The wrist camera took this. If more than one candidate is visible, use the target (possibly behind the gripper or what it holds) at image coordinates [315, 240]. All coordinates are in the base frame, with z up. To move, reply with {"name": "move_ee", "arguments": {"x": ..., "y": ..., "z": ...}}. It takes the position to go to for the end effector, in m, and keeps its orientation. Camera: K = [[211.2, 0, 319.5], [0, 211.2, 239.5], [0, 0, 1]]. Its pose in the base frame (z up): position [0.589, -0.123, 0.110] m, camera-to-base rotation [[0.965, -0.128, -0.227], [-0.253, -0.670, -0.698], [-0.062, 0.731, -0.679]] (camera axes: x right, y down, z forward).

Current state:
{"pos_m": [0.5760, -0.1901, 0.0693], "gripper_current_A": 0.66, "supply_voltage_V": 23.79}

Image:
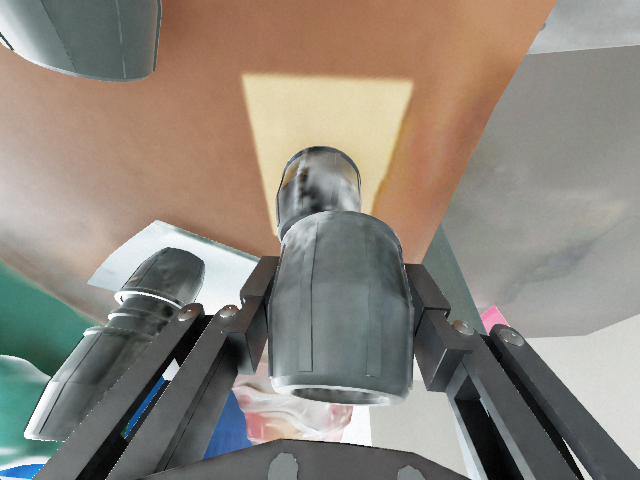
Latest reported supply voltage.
23.79 V
